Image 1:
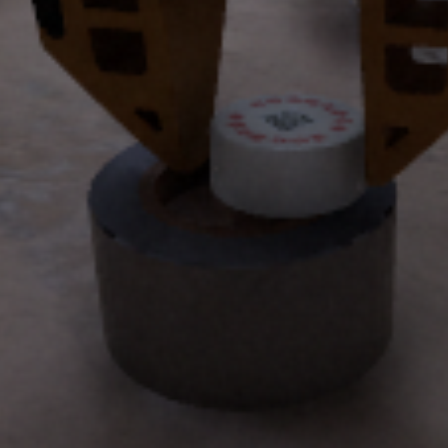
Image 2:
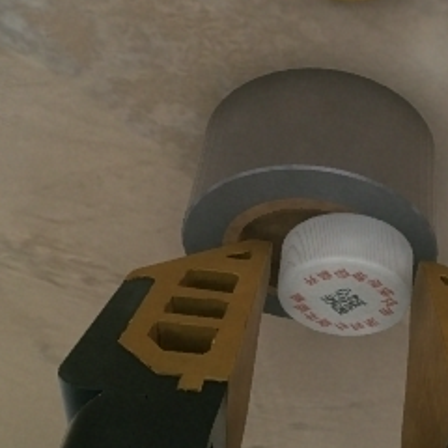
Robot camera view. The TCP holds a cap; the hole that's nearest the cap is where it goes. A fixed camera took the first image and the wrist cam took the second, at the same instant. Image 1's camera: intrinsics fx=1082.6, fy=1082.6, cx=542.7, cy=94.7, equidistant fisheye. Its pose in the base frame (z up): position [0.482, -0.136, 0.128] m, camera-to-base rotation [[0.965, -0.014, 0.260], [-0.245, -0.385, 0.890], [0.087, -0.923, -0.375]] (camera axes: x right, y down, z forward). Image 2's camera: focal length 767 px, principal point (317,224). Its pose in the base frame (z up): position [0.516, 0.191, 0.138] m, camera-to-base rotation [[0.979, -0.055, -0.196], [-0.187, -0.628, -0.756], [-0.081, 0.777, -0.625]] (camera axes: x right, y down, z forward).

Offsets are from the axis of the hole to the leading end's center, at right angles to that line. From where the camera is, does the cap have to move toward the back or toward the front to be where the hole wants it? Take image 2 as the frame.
back
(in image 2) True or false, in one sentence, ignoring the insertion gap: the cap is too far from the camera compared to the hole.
False, it is not too far from the camera.
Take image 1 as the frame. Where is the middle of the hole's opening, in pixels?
(241,184)
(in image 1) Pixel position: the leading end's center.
(289,181)
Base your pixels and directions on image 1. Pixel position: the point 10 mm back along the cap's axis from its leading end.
(288,133)
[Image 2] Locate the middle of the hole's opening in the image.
(308,255)
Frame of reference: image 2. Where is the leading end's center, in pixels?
(347,255)
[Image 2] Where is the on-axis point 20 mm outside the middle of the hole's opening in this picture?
(300,328)
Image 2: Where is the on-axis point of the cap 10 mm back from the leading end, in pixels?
(344,290)
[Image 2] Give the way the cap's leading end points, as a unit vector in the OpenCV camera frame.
[0.09, -0.76, 0.65]
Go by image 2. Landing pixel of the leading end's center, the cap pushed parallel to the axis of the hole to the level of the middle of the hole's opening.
(347,254)
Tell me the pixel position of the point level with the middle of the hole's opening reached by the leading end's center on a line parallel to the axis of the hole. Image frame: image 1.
(289,184)
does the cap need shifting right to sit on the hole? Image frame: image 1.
no
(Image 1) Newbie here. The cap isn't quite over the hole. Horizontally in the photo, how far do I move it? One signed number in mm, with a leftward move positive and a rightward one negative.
+9.2 mm
